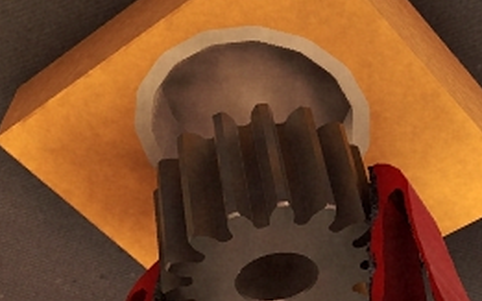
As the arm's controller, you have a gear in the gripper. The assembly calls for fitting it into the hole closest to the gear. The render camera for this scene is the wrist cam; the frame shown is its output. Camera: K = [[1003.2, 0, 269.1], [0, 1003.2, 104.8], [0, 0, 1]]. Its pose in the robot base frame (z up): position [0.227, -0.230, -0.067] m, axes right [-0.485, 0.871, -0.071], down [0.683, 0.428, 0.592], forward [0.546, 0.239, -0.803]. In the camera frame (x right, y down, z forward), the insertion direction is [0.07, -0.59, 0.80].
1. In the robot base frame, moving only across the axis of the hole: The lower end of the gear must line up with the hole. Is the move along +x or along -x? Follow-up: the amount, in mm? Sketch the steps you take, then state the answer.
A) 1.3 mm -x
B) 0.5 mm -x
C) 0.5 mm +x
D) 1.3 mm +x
Move right ≈ -2.6 mm, along [-0.39, 0.92, 0.00]
Move to the far side ≈ 0.3 mm, along [0.92, 0.39, 0.00]
x: -2.6 × -0.39 + 0.3 × 0.92 = 1.3 mm
So: D
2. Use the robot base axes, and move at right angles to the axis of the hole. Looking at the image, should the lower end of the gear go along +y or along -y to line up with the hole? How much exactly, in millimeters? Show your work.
Move right ≈ -2.6 mm, along [-0.39, 0.92, 0.00]
Move to the far side ≈ 0.3 mm, along [0.92, 0.39, 0.00]
y: -2.6 × 0.92 + 0.3 × 0.39 = -2.3 mm
So: 2.3 mm -y
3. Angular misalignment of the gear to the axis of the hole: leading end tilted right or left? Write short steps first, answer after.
Leading end at x=257, y=177
20 mm back along its center line: x=272, y=256
If it were straight, that would be at x=249, y=247
The difference has a component of 24.5 px right
At about 5.33 px/mm, that's 24.5 / 5.33 = 4.6 mm
Its tail end leans asin(4.6 / 20) = 13° that way, so its leading end points left
So: left
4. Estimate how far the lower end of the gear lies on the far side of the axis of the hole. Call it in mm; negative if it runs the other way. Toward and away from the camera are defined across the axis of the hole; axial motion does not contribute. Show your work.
Leading end at x=257, y=177, hole at x=252, y=127
Gap along the axis ≈ 16.7 mm
Pushed straight in, it lands at x=264, y=127
Its miss has a component of 1.2 px to the near side
Scale that way ≈ 3.65 px/mm
Offset = 1.2 / 3.65 = 0.3 mm
So: -0.3
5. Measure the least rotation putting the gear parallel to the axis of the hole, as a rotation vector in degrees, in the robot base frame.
[15, -1, 0]
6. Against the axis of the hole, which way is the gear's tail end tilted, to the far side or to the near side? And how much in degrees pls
7° to the far side
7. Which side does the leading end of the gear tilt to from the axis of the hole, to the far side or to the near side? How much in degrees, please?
7° to the near side
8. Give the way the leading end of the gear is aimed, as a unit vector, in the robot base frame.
[-0.01, -0.25, -0.97]
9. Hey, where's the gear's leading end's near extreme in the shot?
x=271, y=101
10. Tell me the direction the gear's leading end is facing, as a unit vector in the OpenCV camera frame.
[-0.15, -0.69, 0.71]
